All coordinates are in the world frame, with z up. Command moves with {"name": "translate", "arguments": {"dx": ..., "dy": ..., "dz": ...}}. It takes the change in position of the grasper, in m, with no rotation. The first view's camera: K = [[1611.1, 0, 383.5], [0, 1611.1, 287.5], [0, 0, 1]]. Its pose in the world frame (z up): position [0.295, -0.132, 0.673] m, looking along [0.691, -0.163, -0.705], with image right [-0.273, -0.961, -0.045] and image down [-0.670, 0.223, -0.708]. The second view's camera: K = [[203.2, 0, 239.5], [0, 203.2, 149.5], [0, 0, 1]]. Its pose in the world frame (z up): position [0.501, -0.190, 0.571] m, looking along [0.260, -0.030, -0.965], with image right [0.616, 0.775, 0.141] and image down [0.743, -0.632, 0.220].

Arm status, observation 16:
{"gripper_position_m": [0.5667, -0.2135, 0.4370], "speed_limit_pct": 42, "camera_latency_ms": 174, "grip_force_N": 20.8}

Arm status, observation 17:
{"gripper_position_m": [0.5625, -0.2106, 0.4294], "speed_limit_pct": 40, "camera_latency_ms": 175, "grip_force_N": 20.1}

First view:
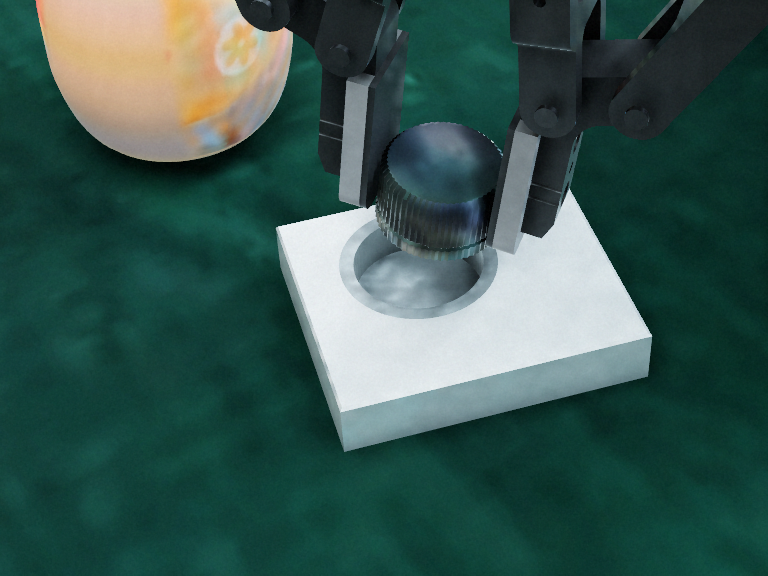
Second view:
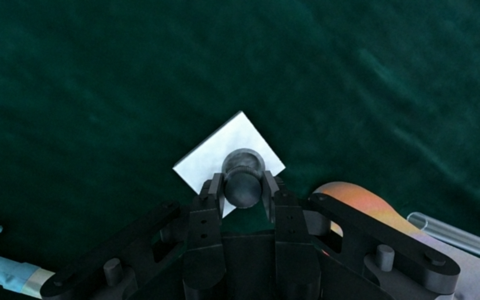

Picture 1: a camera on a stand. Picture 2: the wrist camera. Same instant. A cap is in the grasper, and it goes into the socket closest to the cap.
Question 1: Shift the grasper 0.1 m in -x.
{"name": "translate", "arguments": {"dx": -0.1000, "dy": 0.0000, "dz": 0.0000}}

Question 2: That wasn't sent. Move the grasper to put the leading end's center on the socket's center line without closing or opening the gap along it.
{"name": "translate", "arguments": {"dx": -0.0042, "dy": 0.0066, "dz": 0.0000}}

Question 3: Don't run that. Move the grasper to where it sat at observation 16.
{"name": "translate", "arguments": {"dx": 0.0042, "dy": -0.0029, "dz": 0.0076}}
